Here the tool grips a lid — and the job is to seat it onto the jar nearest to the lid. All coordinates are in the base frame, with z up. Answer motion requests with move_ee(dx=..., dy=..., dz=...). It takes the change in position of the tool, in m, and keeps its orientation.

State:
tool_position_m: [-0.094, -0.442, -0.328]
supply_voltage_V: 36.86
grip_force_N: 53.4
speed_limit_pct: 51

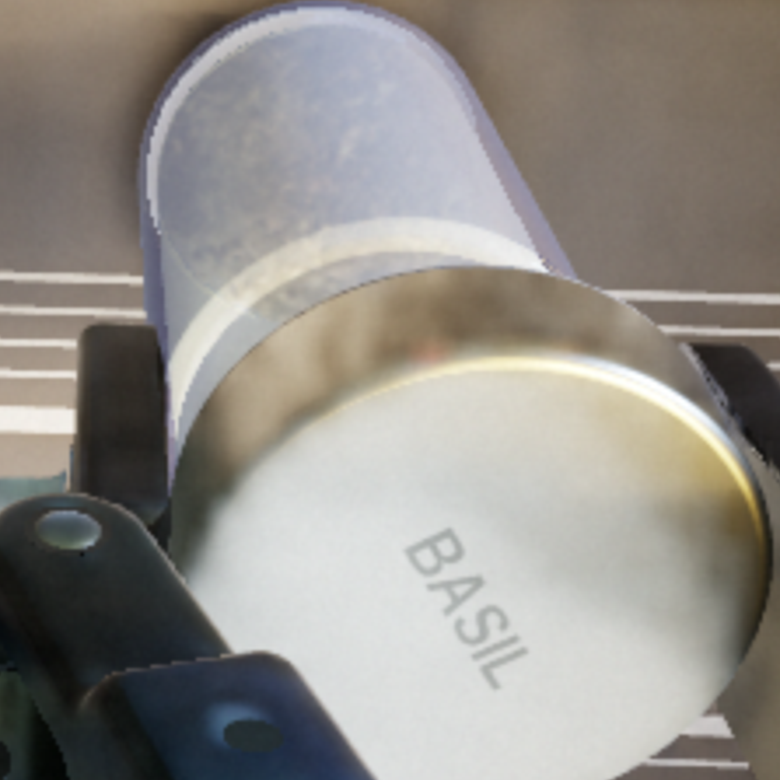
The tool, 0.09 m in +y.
move_ee(dx=0.000, dy=0.090, dz=0.000)
